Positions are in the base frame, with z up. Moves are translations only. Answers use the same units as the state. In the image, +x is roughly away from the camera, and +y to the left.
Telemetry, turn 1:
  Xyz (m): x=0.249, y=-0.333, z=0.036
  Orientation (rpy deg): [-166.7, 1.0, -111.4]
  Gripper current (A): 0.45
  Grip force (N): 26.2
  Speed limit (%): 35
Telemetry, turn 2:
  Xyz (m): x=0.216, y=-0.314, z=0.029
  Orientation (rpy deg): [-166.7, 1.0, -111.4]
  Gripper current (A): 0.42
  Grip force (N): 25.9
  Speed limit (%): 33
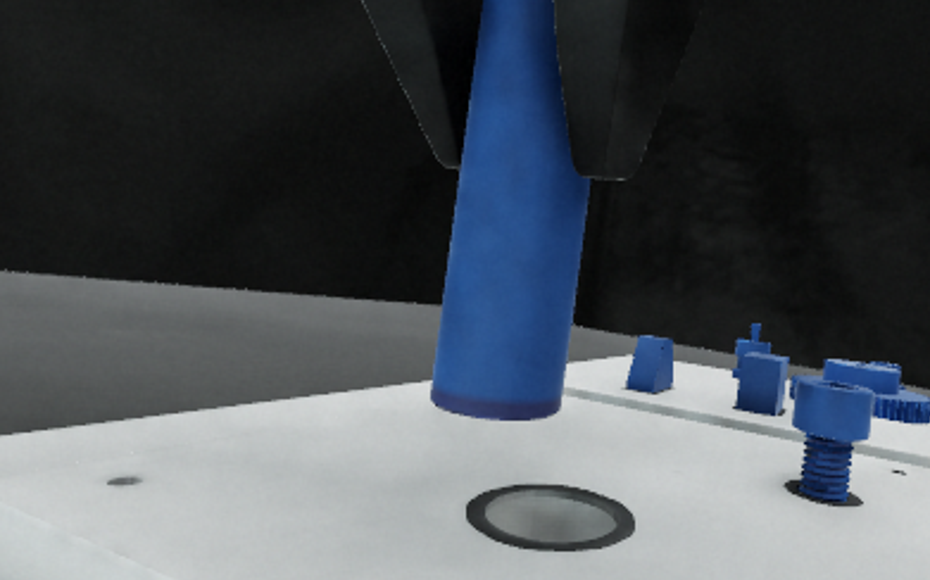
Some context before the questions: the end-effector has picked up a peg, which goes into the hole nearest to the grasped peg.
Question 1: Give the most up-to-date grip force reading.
25.9 N
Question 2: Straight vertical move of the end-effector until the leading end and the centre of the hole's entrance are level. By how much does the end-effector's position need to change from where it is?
x=0.000, y=0.000, z=-0.013
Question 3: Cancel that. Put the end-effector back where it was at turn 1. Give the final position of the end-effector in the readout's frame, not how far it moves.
x=0.249, y=-0.333, z=0.036
